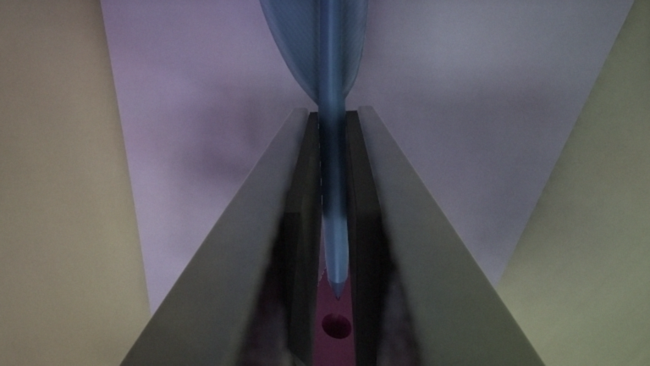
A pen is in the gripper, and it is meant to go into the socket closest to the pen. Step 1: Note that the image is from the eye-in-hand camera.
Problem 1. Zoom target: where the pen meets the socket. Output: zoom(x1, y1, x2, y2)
zoom(280, 196, 450, 366)
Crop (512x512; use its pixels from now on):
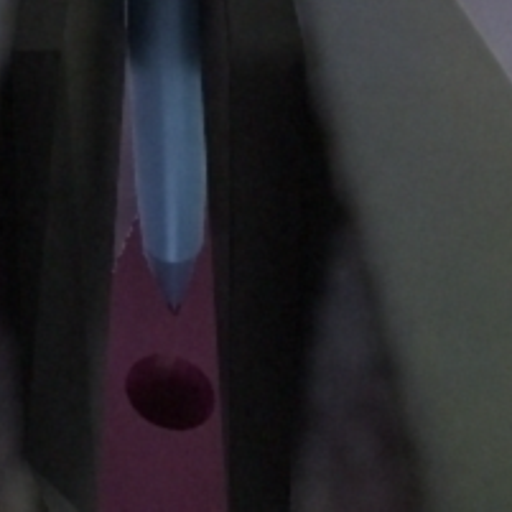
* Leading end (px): (175, 314)
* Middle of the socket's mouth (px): (170, 391)
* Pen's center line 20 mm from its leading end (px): (166, 148)
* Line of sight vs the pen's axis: 47.7°
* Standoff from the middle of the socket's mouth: 3.4 mm
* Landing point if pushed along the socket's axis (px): (167, 337)
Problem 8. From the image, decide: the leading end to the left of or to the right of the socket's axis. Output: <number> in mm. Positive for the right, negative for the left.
-2.0
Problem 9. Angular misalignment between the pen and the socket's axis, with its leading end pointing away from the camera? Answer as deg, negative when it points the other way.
-1.1
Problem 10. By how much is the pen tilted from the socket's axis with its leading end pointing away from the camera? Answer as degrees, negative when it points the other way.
-1.1
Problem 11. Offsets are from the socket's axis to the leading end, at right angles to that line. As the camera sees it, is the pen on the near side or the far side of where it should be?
the far side
